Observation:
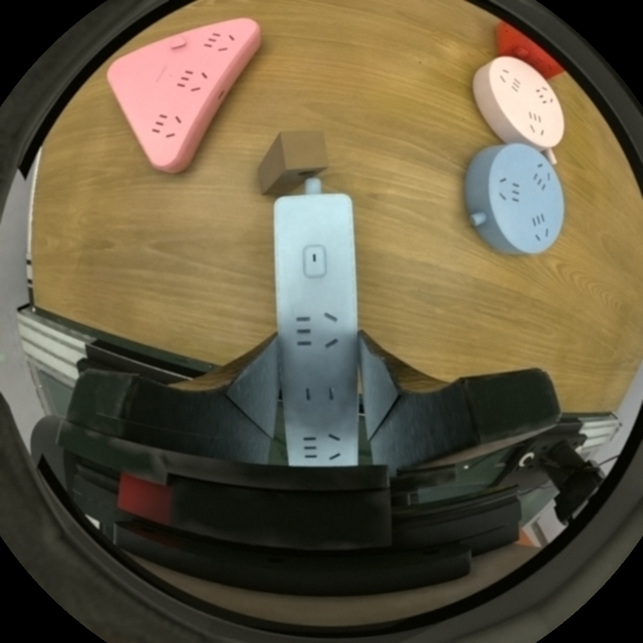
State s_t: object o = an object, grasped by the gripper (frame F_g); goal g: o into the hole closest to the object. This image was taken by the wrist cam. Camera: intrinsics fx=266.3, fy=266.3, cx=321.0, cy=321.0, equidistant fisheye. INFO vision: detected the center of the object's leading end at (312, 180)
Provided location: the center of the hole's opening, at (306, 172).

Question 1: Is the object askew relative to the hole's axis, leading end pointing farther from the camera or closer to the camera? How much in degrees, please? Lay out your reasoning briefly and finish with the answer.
If it were straight, the object would be seen about 79° from end-on
It's seen about 65° from end-on
Its rear end leans 79 - 65 = 14° closer to the camera, so its leading end points farther from the camera
Final answer: Farther, 14 degrees
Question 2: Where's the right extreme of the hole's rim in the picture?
(315, 171)
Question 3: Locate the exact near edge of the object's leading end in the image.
(312, 177)
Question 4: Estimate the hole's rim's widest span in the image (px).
19 px
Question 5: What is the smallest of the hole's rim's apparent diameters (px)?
4 px
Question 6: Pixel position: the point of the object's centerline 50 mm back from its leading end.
(315, 260)
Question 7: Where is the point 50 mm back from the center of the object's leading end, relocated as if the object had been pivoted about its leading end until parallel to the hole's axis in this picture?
(325, 260)
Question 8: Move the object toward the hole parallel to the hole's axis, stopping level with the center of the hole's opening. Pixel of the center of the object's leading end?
(311, 175)
